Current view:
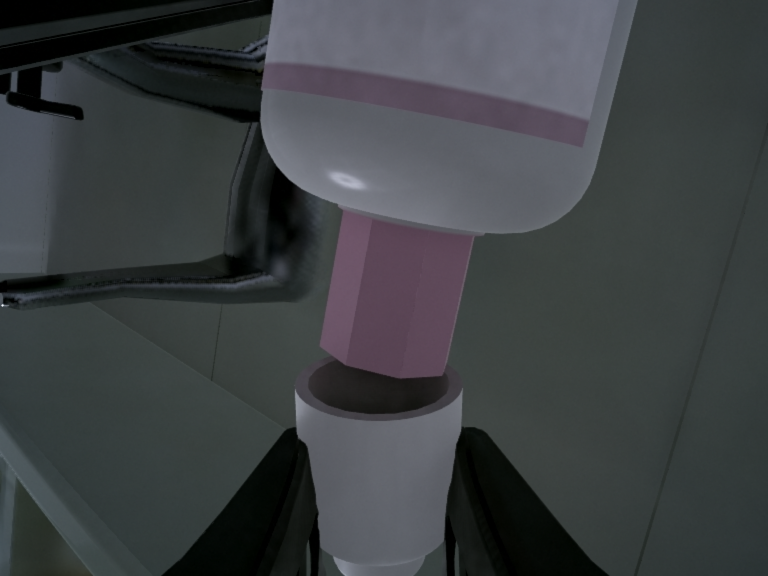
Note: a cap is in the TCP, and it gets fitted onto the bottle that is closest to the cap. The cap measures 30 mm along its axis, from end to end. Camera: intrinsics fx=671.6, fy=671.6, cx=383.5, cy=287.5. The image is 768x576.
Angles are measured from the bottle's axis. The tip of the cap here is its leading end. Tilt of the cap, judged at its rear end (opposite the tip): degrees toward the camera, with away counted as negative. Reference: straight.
-5°

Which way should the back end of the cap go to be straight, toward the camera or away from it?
Toward the camera, by 5°.

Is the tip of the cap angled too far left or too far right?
Too far left

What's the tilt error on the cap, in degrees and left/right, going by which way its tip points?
10° left
